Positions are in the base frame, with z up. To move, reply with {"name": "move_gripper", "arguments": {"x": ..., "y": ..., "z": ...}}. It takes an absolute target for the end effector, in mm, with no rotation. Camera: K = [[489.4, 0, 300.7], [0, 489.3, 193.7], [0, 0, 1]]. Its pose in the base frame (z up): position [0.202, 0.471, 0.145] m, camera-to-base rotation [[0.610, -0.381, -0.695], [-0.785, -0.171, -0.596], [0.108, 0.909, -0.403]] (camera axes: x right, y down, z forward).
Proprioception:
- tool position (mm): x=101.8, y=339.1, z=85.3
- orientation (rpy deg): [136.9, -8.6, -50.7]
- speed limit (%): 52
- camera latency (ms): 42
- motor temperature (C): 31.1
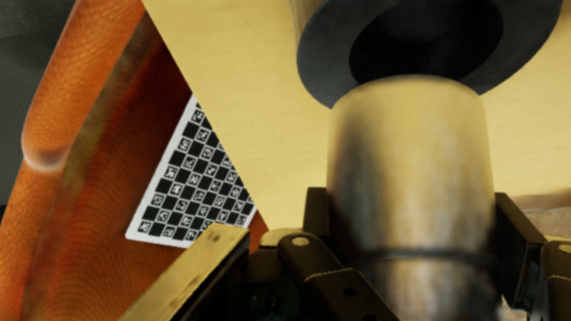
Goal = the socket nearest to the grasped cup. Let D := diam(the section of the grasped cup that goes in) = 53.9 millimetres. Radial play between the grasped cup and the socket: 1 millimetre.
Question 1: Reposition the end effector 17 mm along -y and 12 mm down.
{"name": "move_gripper", "arguments": {"x": 101.8, "y": 322.1, "z": 73.3}}
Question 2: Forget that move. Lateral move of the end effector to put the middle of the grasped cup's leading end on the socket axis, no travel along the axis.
{"name": "move_gripper", "arguments": {"x": 110.8, "y": 331.7, "z": 85.3}}
